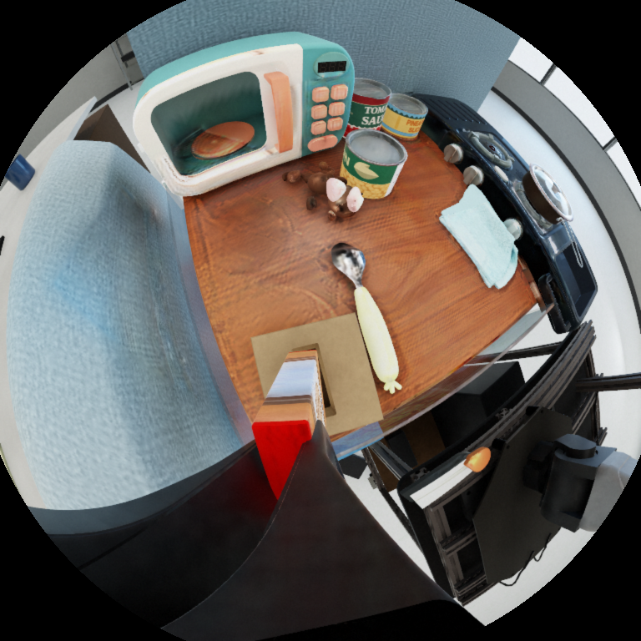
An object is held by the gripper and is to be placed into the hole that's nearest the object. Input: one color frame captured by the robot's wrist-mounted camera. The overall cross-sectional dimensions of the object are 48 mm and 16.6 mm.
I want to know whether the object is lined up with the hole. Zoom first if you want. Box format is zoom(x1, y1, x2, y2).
zoom(200, 320, 390, 510)
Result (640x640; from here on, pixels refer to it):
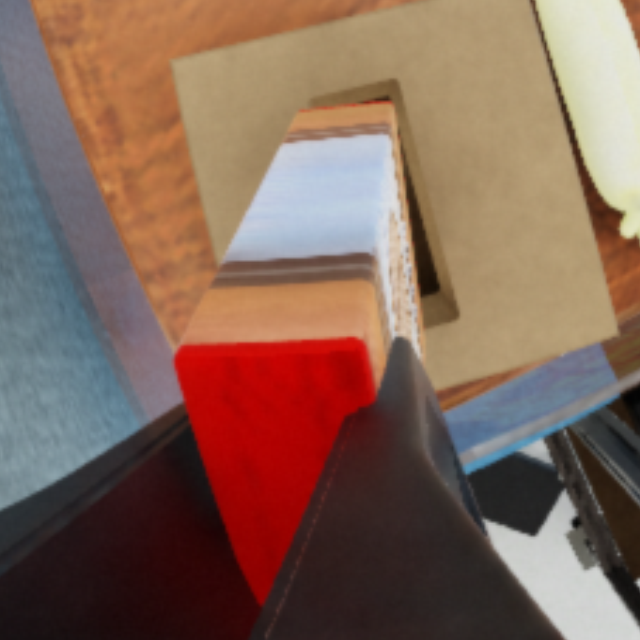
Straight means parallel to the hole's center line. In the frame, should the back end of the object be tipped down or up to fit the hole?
up
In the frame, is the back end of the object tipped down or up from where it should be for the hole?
down
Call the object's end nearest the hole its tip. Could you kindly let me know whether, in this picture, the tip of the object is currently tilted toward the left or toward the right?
The tip is tilted toward the right.
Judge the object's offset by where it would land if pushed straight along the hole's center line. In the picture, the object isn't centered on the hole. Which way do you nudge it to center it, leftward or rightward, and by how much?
Rightward, 4 mm
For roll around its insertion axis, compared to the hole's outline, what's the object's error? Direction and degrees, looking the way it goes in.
Clockwise 7°
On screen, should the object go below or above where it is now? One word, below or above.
above
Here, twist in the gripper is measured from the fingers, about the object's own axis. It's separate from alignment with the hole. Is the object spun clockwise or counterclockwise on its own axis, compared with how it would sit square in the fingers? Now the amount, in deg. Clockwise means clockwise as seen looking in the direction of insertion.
9 degrees clockwise
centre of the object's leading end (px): (363, 232)
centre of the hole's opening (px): (383, 211)
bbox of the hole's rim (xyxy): [306, 76, 461, 343]
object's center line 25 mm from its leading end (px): (352, 302)
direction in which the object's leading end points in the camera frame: [0.02, -0.15, 0.99]
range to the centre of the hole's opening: 15.8 cm
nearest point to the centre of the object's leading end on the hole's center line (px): (386, 214)
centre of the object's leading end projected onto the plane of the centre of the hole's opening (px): (363, 227)
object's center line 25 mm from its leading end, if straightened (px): (365, 245)
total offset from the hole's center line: 5 mm
